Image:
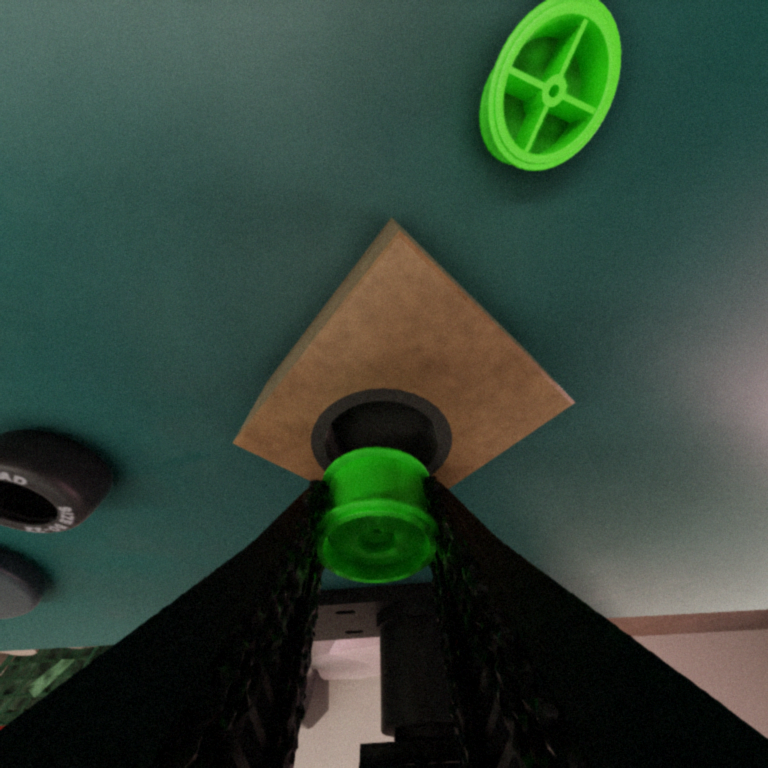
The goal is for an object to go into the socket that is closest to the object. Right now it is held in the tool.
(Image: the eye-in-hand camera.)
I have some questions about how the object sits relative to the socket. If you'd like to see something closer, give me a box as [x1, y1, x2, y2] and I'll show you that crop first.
[230, 340, 500, 610]
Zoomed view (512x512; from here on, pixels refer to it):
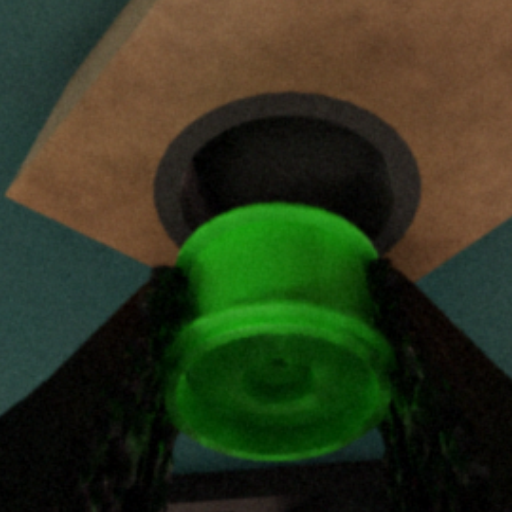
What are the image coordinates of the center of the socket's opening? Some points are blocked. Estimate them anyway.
(288, 201)
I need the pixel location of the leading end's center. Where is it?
(277, 273)
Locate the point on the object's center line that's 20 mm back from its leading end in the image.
(278, 387)
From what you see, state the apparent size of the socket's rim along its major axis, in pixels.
216 px
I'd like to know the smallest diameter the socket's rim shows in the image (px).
156 px
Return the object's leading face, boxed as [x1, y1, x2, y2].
[176, 196, 378, 338]
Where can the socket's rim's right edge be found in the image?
(395, 200)
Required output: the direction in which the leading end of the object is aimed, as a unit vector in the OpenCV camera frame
[-0.03, -0.49, 0.87]
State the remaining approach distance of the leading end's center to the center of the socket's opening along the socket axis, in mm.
6.1 mm
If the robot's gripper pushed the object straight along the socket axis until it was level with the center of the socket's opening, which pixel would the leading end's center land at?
(277, 245)
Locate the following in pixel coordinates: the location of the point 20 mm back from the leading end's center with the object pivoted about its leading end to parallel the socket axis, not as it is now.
(278, 392)
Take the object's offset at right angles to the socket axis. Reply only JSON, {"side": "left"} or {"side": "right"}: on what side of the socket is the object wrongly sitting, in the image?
{"side": "left"}
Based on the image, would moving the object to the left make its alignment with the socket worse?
Yes
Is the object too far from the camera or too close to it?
Too far from the camera, by 10.7 mm.
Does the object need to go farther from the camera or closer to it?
Closer to the camera, by 10.7 mm.
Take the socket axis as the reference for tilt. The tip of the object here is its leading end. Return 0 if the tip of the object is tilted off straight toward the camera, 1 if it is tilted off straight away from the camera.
1
